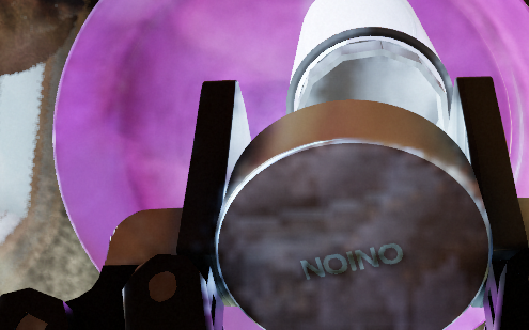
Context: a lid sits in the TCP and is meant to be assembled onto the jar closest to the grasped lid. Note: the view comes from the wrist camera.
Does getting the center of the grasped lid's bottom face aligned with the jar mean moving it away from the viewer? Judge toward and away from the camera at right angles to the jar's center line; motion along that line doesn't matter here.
yes

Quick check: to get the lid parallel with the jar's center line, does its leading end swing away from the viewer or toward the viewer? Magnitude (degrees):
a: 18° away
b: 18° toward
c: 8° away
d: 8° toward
c
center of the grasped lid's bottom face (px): (352,211)
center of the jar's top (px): (371,125)
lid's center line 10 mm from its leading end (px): (352,248)
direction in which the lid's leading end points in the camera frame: [0.03, -0.47, 0.88]
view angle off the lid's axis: 36°

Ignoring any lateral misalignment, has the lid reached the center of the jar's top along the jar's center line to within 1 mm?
no
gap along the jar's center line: 4.8 cm
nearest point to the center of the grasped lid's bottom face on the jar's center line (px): (385,224)
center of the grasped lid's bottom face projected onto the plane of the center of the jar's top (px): (347,115)
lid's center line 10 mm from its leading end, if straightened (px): (353,241)
